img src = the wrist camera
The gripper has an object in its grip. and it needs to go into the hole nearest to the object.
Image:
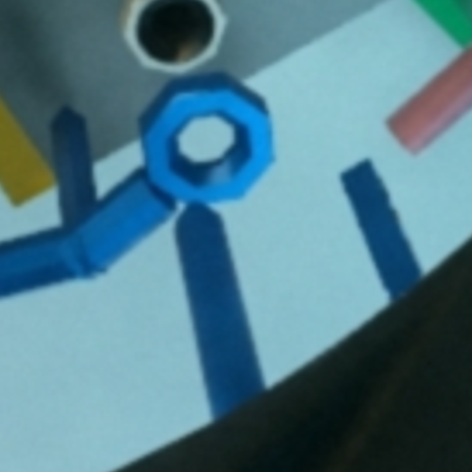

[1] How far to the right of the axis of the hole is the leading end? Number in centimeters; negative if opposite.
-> -0.37
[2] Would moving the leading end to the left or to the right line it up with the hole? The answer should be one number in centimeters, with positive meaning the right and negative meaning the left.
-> 0.37
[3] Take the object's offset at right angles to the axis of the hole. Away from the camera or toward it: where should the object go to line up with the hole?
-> Toward it
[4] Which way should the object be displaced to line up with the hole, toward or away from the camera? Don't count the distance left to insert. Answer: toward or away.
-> toward
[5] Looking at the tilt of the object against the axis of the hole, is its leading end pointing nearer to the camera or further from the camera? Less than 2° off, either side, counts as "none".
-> none
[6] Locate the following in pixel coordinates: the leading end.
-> (194, 210)
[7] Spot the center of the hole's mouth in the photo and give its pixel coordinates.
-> (209, 148)
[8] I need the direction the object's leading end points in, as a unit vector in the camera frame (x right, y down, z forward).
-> [-0.15, -0.38, 0.91]
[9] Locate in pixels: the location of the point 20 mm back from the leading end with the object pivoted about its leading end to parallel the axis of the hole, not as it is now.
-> (219, 308)
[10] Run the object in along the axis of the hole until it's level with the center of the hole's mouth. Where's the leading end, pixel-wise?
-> (187, 180)
